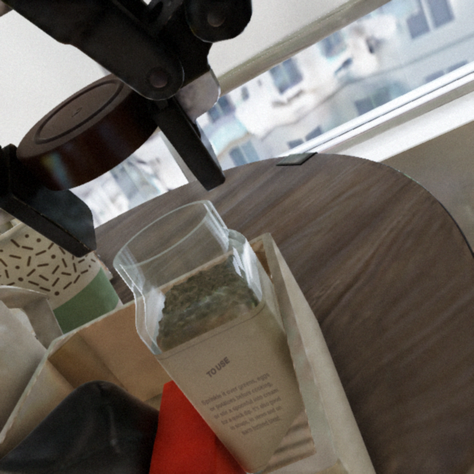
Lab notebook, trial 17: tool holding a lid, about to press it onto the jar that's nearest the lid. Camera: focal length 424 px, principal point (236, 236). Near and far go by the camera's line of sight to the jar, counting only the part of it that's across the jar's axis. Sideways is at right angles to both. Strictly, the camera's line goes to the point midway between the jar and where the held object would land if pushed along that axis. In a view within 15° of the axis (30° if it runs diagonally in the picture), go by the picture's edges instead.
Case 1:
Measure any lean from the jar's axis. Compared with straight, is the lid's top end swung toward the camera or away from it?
The top end is swung toward the camera.
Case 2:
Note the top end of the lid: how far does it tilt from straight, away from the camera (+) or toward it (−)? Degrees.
-15.6°
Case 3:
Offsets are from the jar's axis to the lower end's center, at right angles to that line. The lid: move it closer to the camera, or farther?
Closer
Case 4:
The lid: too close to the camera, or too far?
Too far
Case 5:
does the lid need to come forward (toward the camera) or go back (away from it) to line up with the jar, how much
forward, 5 mm
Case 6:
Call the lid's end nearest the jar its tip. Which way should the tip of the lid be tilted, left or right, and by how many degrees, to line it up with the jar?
Left, 3.9 degrees
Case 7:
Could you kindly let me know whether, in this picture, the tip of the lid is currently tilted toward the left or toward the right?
The tip is tilted toward the right.
